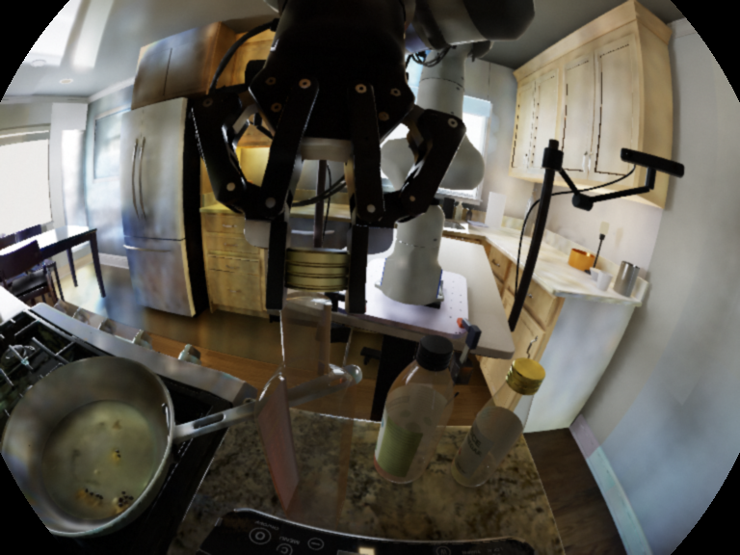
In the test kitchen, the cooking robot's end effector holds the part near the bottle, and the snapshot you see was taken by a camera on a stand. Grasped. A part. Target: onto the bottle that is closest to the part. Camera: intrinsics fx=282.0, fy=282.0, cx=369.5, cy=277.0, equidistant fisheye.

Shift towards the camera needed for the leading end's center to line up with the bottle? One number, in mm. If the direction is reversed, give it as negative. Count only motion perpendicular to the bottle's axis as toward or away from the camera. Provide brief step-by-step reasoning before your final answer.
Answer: Leading end at [315, 285], bottle at [305, 302]
Gap along the axis ≈ 9.1 mm
Pushed straight on, it lands at [315, 303]
Its miss has a component of 1.0 px towards the camera
Scale that way ≈ 0.99 px/mm
Offset = 1.0 / 0.99 = 1.0 mm
Answer: -1.0
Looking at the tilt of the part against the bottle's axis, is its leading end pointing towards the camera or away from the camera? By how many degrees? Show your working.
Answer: Leading end at [315, 285]
10 mm back along its center line: [316, 263]
If it were straight, that would be at [316, 265]
The difference has a component of 1.8 px away from the camera
At about 0.76 px/mm, that's 1.8 / 0.76 = 2.4 mm
Its back end leans asin(2.4 / 10) = 14° that way, so its leading end points towards the camera
Answer: Towards, 14 degrees
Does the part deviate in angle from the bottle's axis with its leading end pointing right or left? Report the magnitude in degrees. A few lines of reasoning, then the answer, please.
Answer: Leading end at [315, 285]
10 mm back along its center line: [316, 263]
If it were straight, that would be at [316, 265]
The difference has a component of 0.4 px right
At about 2.23 px/mm, that's 0.4 / 2.23 = 0.2 mm
Its back end leans asin(0.2 / 10) = 1° that way, so its leading end points left
Answer: Left, 1 degree
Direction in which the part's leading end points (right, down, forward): [-0.07, 0.99, 0.14]
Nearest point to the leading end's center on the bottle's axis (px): [305, 284]
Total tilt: 14 degrees
